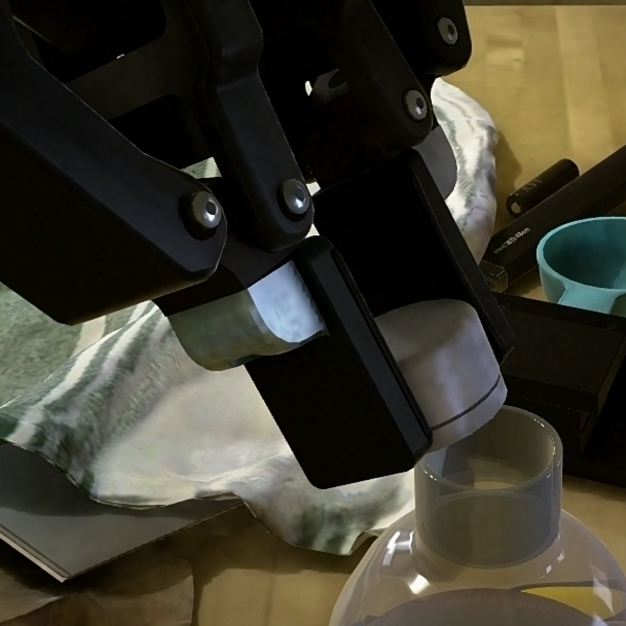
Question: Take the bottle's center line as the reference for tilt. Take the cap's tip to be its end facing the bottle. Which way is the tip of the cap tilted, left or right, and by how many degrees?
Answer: Right, 19 degrees
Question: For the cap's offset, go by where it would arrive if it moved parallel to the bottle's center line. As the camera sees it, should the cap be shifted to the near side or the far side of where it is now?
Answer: the far side
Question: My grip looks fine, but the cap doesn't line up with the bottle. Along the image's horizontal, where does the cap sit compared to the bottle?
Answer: To the left of it.
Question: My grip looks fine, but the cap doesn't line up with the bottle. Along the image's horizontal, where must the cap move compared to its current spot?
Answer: To the right of it.
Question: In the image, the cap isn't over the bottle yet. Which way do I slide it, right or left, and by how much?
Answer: Right, 10 mm
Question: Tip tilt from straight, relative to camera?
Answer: 11° toward the camera.
